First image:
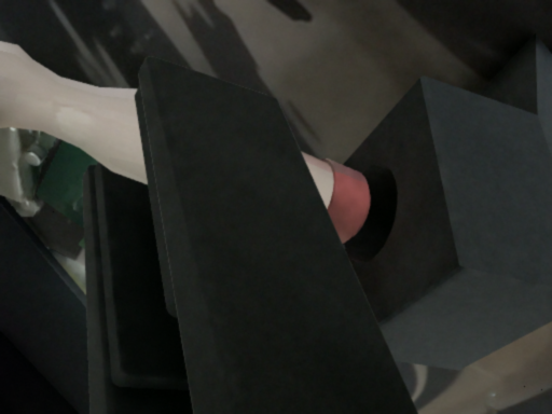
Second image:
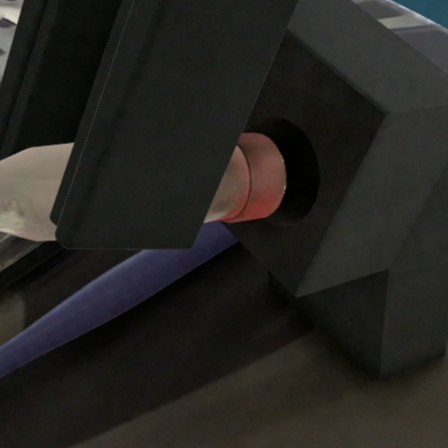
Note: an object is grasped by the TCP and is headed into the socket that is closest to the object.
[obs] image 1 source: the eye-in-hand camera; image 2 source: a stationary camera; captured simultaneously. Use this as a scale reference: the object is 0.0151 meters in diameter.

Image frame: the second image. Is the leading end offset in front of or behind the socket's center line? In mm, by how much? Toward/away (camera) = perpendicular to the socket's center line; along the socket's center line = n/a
in front, 0.2 mm
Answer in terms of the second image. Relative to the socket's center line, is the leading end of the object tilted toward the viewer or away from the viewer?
toward
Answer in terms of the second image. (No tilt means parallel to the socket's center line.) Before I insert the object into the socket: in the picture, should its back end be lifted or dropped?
Dropped
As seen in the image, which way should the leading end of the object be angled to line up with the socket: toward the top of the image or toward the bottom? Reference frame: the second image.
top
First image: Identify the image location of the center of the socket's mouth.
(368, 213)
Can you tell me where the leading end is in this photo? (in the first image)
(350, 209)
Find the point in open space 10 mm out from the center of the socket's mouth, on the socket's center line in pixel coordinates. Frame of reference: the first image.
(323, 202)
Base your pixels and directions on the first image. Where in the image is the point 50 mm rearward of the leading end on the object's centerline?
(98, 120)
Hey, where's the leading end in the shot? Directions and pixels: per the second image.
(263, 175)
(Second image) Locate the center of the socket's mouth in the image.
(276, 171)
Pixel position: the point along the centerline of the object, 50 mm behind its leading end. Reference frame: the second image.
(7, 196)
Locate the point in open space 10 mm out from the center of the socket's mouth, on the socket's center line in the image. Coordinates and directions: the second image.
(238, 178)
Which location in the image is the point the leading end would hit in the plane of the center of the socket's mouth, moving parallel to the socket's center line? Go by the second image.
(277, 172)
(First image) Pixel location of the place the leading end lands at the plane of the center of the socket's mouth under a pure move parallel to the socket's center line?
(367, 214)
